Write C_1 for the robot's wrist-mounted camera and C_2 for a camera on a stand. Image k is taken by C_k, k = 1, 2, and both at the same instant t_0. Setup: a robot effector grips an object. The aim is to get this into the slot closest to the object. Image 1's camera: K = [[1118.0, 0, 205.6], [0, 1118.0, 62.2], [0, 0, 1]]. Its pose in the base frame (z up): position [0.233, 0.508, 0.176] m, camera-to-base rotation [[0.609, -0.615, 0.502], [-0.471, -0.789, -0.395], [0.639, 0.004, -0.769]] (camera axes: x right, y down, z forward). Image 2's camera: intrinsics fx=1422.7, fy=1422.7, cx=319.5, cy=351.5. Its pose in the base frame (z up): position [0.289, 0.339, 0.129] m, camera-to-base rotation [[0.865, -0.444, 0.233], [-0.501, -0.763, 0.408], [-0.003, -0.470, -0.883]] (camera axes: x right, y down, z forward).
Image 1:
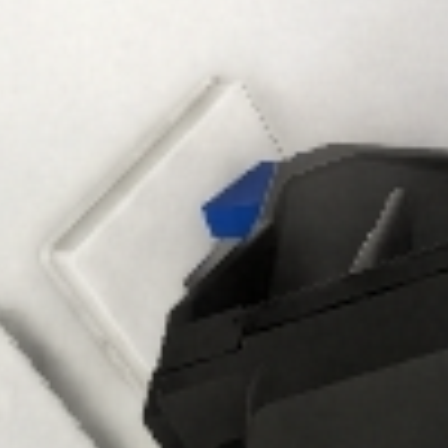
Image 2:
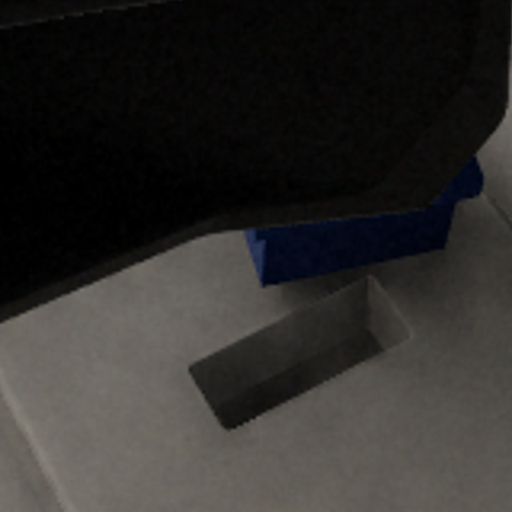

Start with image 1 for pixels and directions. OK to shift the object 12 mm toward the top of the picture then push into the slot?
No. That move goes the wrong way. Swing the object's tail end 4° toward the bottom of the picture and 3° toward the viewer, pivoting on its leading end. Twist it 13° anticlockwise, as seen from its tail end. Move the object 12 mm toward the bottom of the picture. Then slide it straight in.
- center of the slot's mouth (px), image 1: (224, 261)
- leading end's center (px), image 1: (237, 198)
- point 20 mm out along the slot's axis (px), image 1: (298, 277)
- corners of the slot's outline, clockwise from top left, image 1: (245, 211), (263, 239), (202, 312), (182, 283)
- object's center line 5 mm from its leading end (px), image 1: (255, 199)
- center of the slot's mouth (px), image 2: (301, 350)
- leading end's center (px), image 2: (344, 240)
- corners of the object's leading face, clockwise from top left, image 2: (243, 231), (423, 195), (445, 248), (261, 287)
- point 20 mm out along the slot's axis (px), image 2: (297, 230)
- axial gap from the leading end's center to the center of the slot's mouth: 1 mm
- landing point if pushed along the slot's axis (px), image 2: (344, 244)
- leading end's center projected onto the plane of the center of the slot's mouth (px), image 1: (234, 198)
